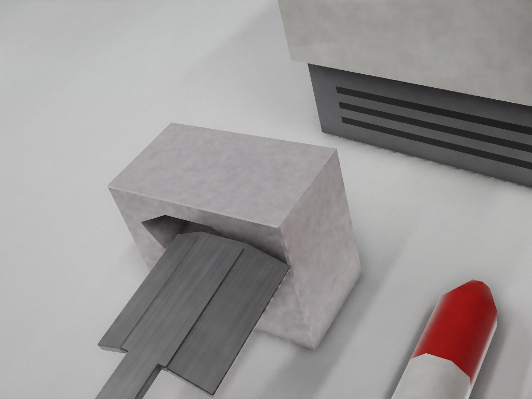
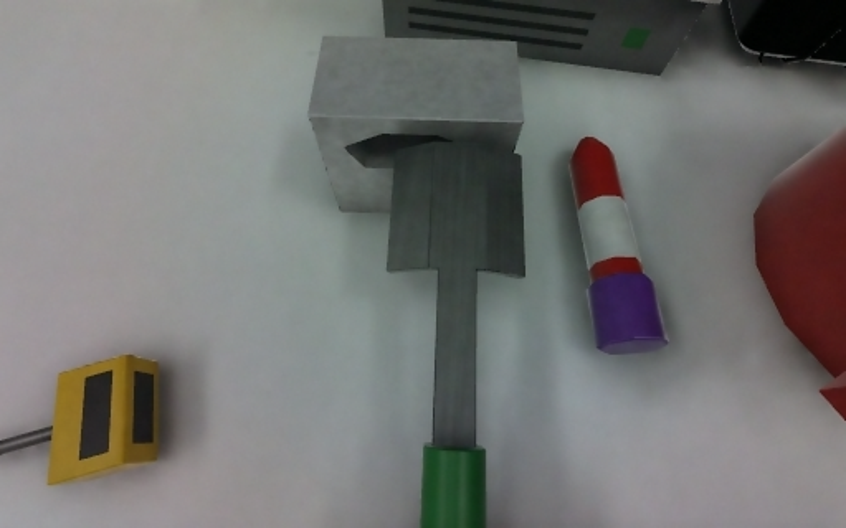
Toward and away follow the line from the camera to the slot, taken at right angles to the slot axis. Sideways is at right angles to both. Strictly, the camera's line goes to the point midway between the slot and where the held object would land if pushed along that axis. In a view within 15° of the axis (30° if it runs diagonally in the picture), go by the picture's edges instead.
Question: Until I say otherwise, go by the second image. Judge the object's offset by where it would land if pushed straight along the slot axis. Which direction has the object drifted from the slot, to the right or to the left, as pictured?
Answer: It has drifted to the right.
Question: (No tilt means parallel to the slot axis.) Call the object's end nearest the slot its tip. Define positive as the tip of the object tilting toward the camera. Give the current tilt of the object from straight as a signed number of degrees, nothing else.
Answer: 7
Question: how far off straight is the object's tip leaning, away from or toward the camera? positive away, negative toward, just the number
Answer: -7°
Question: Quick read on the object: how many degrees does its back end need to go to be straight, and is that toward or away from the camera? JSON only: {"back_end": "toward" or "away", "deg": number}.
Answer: {"back_end": "toward", "deg": 7}
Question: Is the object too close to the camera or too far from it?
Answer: Too close
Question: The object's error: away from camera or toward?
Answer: Toward the camera.
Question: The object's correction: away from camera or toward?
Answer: Away from the camera.
